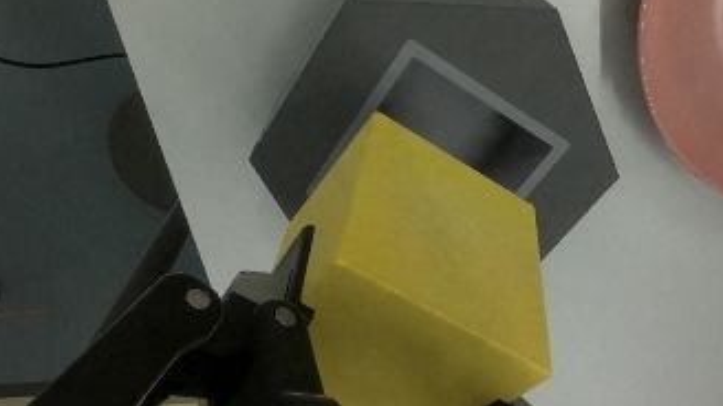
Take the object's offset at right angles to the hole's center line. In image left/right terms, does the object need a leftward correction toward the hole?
No
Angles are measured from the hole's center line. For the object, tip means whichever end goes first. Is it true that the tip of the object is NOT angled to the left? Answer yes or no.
yes
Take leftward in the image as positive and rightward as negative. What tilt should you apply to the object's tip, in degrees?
9°
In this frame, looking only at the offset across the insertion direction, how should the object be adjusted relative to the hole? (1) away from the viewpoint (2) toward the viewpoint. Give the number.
1
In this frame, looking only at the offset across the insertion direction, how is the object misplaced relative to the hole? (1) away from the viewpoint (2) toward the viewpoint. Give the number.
2
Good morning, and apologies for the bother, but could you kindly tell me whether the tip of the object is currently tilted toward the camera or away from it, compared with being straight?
Toward
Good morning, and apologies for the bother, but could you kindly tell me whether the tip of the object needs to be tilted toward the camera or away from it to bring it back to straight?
Away
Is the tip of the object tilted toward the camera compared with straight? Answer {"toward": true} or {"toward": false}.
{"toward": true}
